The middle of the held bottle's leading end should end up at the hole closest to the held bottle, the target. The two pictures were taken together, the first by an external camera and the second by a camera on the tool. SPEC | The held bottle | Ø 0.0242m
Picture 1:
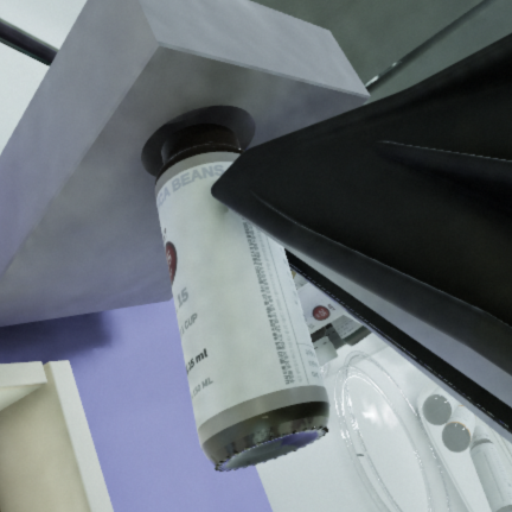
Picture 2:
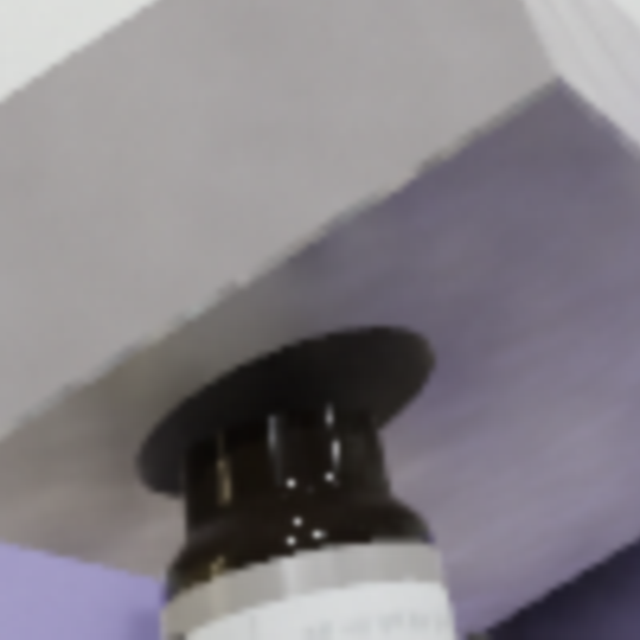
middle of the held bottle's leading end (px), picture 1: (200, 148)
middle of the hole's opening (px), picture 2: (288, 414)
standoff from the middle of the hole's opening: 2.1 mm
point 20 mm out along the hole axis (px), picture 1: (231, 211)
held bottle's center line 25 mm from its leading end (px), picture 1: (221, 236)
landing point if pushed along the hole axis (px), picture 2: (271, 420)
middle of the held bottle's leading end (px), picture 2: (278, 444)
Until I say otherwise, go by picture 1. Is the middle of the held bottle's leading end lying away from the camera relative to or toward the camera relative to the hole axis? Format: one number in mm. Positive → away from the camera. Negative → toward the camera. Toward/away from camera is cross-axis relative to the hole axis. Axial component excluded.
-1.6
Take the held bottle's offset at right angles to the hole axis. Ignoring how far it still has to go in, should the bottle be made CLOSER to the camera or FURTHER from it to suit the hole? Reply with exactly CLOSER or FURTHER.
FURTHER
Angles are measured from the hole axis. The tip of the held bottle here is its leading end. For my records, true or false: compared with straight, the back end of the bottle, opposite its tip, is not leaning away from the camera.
True
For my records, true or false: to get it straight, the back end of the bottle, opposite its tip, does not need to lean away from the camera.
False
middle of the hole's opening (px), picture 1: (200, 144)
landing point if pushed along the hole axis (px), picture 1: (197, 142)
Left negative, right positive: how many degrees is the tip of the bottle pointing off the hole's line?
8°
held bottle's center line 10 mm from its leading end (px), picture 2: (298, 574)
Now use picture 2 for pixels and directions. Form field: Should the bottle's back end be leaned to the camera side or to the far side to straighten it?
The back end should be leaned 6° to the camera side.
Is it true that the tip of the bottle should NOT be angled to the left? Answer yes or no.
no
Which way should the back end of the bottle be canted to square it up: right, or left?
It should be canted right.
